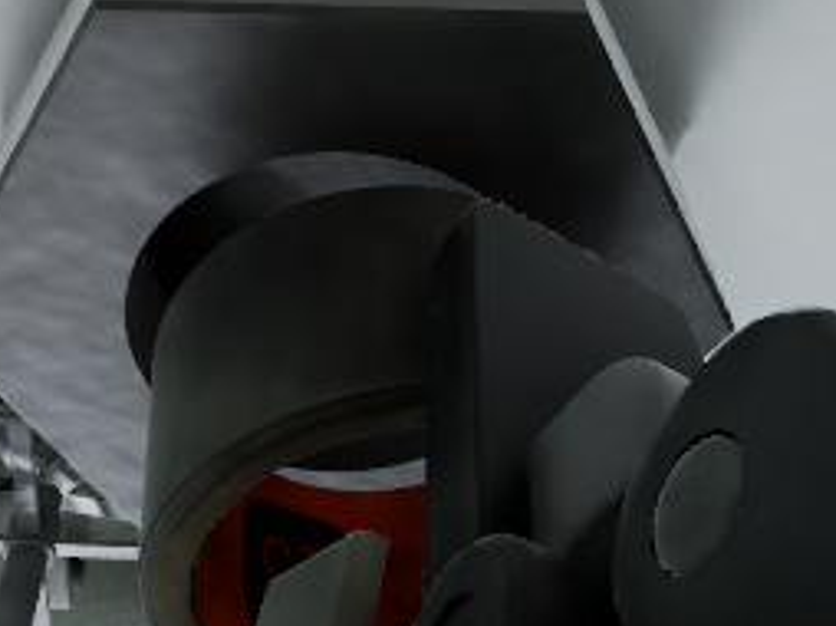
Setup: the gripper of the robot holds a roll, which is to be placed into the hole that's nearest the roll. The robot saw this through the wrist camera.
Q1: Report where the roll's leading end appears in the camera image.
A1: (383, 367)
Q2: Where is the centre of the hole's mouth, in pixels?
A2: (339, 329)
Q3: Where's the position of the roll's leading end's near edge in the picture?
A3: (383, 182)
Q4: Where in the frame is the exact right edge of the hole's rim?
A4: (549, 326)
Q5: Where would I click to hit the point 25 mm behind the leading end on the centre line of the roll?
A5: (412, 571)
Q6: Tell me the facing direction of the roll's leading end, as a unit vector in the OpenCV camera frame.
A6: [-0.13, -0.61, 0.78]
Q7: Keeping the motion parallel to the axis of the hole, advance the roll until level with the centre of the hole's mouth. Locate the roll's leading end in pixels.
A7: (380, 303)
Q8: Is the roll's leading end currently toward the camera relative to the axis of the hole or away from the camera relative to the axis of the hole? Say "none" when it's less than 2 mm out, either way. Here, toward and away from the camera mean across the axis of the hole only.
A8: toward
